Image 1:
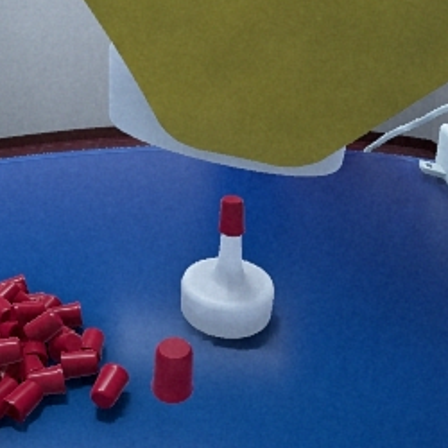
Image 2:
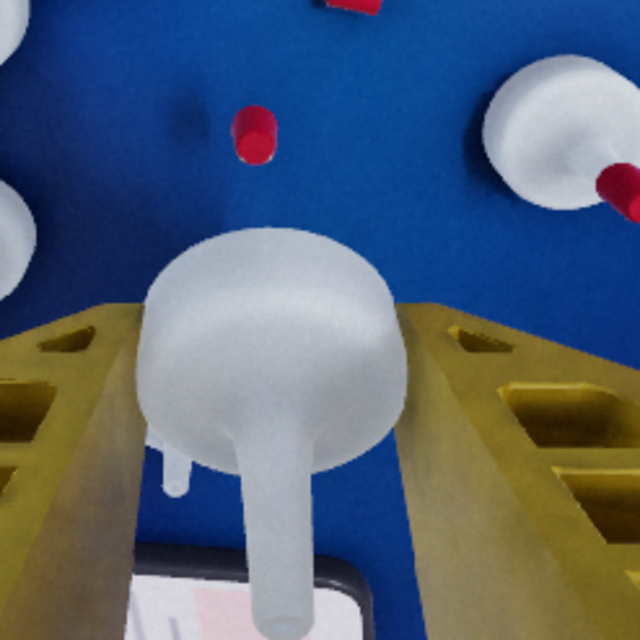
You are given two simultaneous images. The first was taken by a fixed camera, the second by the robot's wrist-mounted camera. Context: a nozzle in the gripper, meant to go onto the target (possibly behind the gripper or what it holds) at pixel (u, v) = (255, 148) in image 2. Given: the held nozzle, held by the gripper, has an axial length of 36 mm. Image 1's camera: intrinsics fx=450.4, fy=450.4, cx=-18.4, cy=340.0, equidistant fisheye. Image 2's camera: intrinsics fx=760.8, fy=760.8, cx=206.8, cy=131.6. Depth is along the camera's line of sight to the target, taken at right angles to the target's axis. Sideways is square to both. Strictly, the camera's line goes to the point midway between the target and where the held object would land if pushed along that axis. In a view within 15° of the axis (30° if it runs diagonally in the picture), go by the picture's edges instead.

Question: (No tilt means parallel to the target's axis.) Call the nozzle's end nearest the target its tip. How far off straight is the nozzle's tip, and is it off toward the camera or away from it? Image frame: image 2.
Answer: 9°, toward the camera
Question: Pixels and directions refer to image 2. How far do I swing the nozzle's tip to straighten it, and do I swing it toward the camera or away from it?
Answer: 9°, away from the camera
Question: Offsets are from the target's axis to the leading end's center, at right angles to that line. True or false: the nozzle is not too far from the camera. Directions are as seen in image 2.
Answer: False
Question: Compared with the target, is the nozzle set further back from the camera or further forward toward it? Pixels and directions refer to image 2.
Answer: Further back
